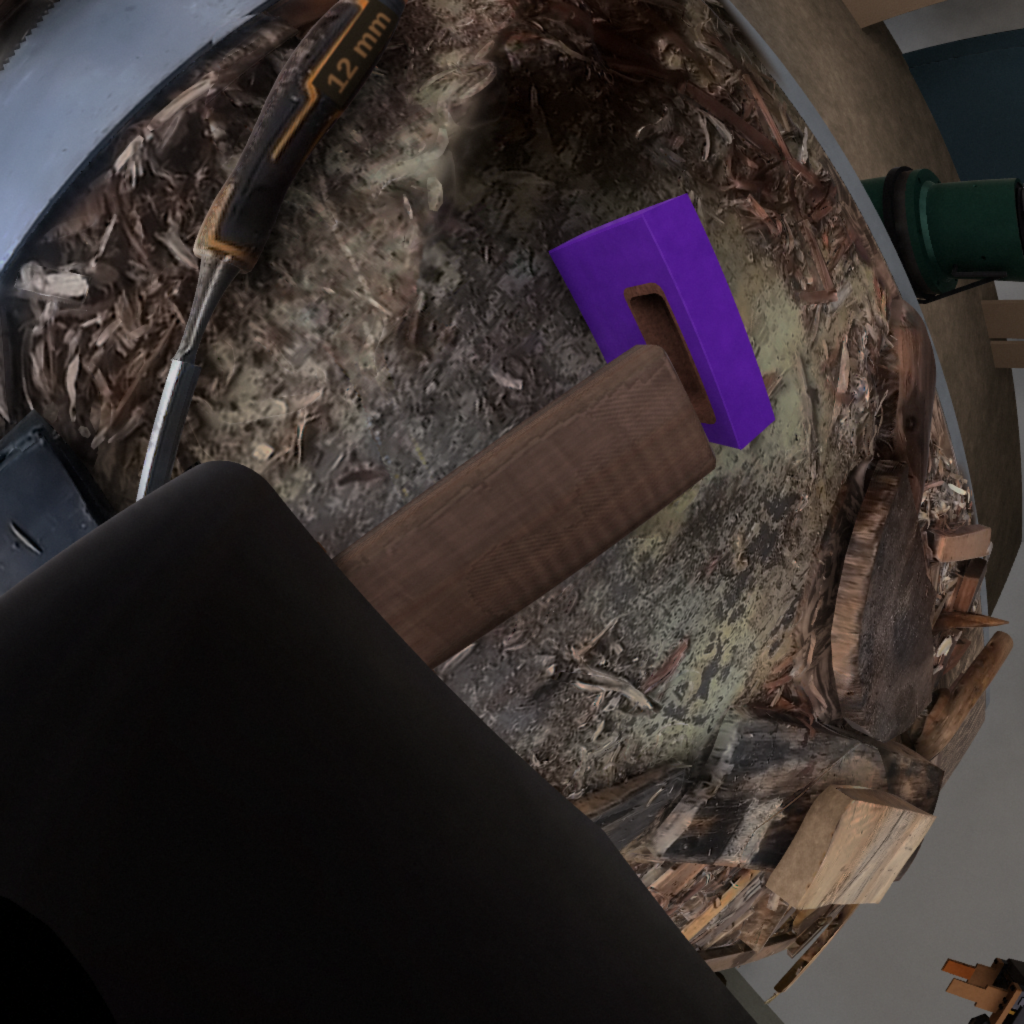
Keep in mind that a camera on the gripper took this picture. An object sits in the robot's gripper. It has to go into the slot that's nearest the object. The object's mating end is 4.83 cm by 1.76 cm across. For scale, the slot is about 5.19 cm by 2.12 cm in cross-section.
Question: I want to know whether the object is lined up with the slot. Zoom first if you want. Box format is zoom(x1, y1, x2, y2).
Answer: zoom(250, 150, 870, 770)
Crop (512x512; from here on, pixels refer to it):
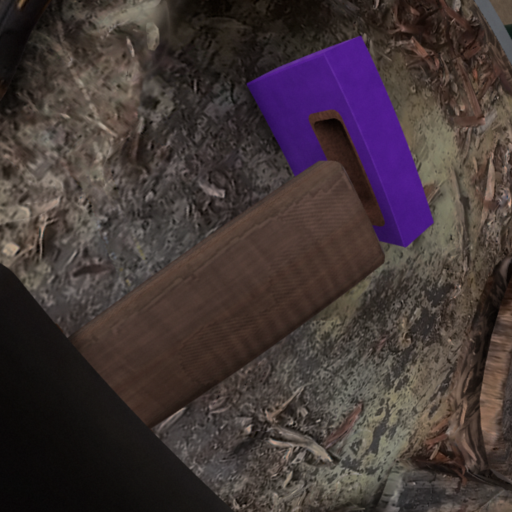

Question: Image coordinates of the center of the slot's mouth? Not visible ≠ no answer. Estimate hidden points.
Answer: [347, 170]

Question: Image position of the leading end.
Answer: [356, 209]

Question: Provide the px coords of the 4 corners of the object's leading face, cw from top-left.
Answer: [321, 158], [342, 159], [389, 261], [367, 252]

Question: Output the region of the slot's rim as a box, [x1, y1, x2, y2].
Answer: [311, 117, 382, 220]

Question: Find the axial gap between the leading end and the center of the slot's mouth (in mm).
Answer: 20 mm

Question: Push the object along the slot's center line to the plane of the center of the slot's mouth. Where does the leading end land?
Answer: [387, 186]

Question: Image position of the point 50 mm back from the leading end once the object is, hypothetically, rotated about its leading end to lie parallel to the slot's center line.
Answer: [261, 282]

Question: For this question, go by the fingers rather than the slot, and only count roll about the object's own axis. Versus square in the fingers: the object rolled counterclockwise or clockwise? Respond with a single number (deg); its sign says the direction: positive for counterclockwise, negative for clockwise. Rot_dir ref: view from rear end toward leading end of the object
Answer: 0

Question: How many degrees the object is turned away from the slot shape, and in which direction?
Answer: 2° counterclockwise

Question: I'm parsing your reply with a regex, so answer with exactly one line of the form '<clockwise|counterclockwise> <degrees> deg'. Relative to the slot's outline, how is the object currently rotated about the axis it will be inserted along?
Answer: counterclockwise 2 deg

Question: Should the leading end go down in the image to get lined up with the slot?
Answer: No

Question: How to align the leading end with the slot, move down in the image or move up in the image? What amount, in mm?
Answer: Up, 16 mm

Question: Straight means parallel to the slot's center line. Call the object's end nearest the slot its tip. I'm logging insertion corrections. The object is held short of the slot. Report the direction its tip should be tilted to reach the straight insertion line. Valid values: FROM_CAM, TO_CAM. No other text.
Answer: FROM_CAM

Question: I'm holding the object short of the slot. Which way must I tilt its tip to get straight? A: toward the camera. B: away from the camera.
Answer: B

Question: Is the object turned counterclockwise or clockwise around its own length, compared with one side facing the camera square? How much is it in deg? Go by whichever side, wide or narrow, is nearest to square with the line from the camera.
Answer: Clockwise, 24°

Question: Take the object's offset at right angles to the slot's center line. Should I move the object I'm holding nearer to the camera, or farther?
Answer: I should move it farther.

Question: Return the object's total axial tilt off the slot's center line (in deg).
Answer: 8°
